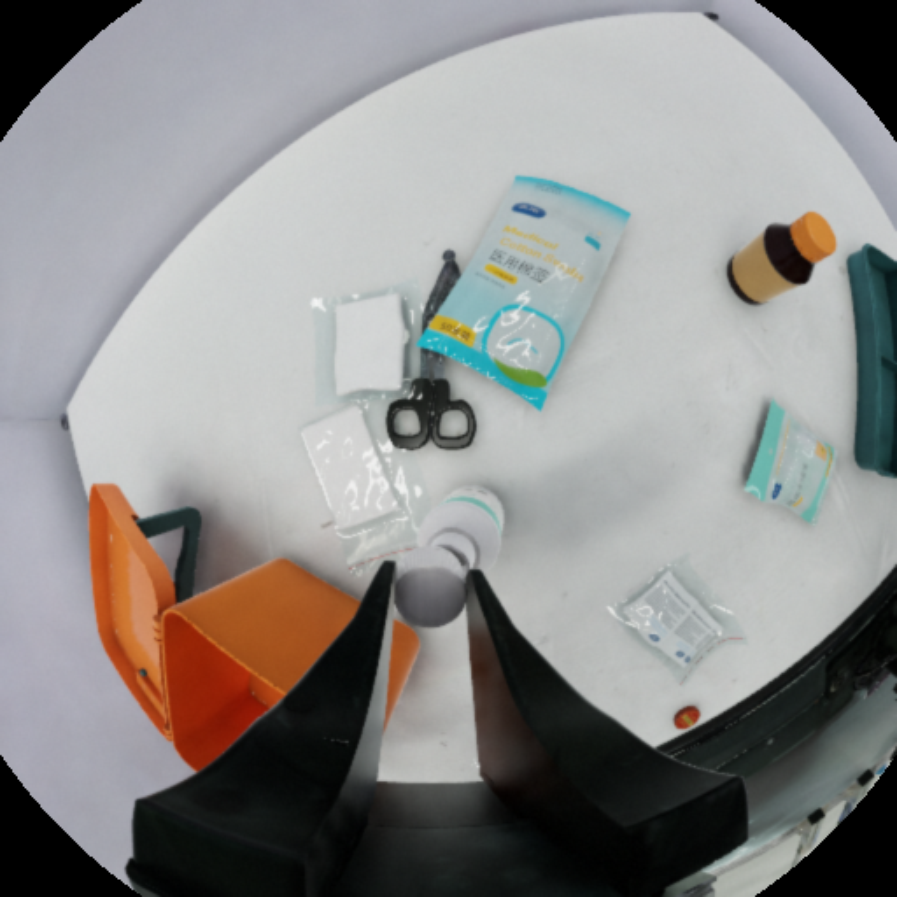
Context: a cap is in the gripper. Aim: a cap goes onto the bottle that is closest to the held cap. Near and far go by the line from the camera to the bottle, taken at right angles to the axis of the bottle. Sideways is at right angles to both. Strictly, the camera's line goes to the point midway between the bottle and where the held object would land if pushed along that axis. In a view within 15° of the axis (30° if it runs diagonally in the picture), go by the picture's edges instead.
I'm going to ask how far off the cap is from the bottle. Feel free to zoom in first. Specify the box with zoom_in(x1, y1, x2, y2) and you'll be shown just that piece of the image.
zoom_in(350, 470, 530, 650)
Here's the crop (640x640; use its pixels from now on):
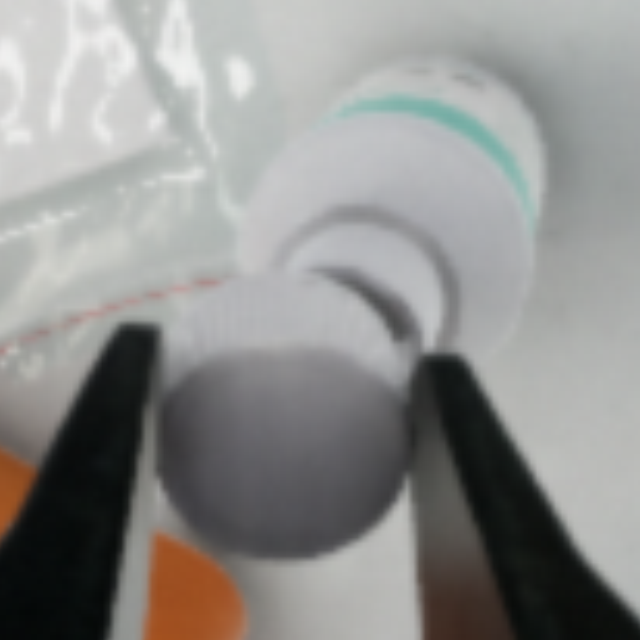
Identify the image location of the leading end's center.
(279, 380)
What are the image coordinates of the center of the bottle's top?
(336, 349)
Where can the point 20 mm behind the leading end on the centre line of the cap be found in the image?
(283, 456)
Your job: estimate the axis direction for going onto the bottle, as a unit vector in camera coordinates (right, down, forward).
[0.18, -0.07, 0.98]
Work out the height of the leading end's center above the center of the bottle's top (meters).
0.0149 m
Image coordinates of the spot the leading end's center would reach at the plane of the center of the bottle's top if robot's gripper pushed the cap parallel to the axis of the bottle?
(306, 335)
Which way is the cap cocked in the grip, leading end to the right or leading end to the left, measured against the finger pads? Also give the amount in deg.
0 degrees
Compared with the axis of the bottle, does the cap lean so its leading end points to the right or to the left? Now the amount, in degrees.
left, 13 degrees
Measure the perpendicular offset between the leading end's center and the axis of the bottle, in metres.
0.0042 m
